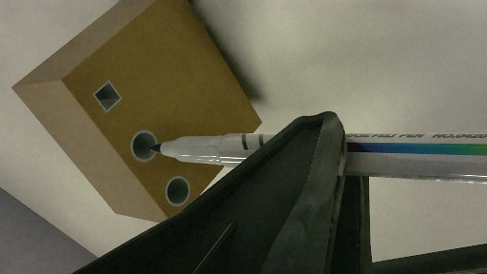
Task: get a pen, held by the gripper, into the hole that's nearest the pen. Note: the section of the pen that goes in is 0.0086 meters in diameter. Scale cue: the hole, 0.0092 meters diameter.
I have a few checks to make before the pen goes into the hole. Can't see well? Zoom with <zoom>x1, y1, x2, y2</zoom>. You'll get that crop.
<zoom>100, 100, 200, 200</zoom>
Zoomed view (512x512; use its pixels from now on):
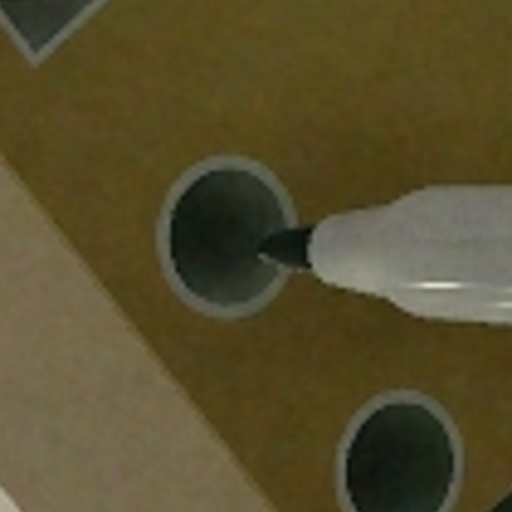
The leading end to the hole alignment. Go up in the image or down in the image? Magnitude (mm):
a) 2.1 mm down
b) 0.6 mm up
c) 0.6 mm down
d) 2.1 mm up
b
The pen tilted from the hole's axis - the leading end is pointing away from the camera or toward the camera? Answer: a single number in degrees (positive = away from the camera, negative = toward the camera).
-6
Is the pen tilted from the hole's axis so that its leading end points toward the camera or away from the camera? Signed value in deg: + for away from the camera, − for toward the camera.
-6
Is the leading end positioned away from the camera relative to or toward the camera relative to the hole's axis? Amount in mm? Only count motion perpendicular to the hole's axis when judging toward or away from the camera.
0.2 mm away
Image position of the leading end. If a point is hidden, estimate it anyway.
(265, 247)
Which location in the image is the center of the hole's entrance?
(228, 236)
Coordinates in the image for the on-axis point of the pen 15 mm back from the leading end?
(417, 251)
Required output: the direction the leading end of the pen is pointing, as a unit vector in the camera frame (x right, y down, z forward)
[-0.74, -0.01, 0.67]
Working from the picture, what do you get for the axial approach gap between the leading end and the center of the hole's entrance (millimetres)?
4.2
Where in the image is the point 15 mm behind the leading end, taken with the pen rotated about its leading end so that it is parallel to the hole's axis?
(398, 252)
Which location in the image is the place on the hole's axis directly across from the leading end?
(263, 238)
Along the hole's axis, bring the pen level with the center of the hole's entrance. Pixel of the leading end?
(231, 245)
